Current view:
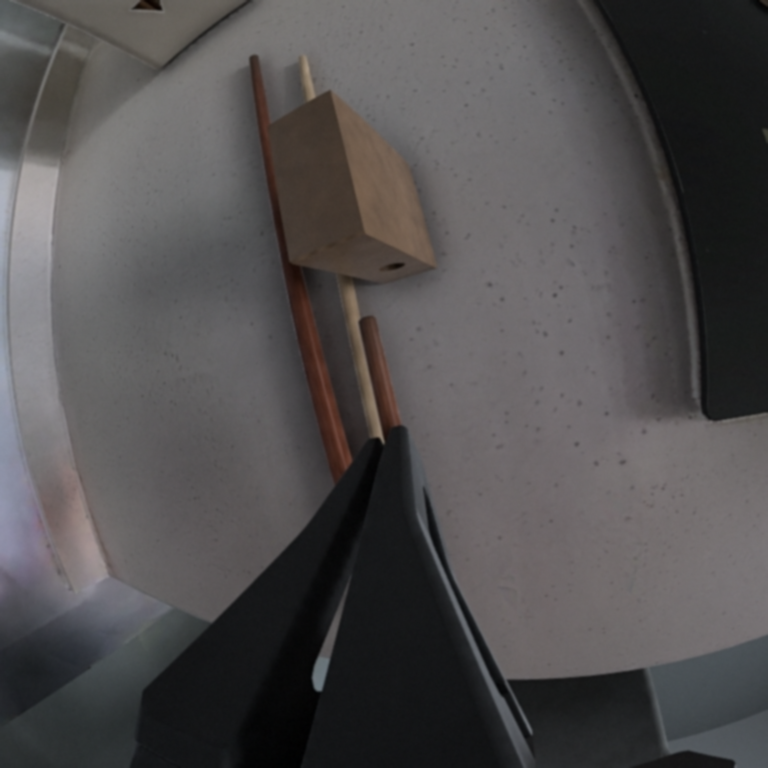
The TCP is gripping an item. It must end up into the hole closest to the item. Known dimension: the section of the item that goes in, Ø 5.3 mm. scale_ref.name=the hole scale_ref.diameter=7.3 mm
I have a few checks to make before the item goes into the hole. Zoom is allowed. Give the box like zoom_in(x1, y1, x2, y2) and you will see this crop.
zoom_in(190, 210, 440, 460)
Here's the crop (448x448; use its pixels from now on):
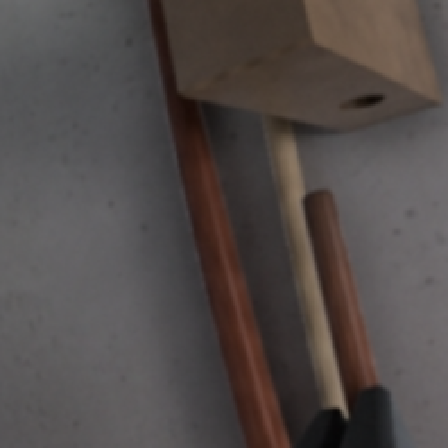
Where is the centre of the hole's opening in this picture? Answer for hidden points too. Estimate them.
(362, 102)
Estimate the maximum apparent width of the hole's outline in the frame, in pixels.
49 px
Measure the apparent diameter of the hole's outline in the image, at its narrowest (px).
12 px
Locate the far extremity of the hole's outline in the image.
(362, 108)
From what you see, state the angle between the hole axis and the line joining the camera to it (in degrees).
76°
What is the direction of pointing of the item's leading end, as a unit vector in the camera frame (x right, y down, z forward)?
[-0.22, -0.97, -0.05]
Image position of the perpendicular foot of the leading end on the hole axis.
(381, 182)
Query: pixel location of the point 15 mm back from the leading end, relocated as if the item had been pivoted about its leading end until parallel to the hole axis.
(339, 296)
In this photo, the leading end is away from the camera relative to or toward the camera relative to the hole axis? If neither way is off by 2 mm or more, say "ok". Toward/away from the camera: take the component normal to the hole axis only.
Toward
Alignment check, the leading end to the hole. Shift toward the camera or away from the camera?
Away
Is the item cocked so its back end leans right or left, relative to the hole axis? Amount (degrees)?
0°
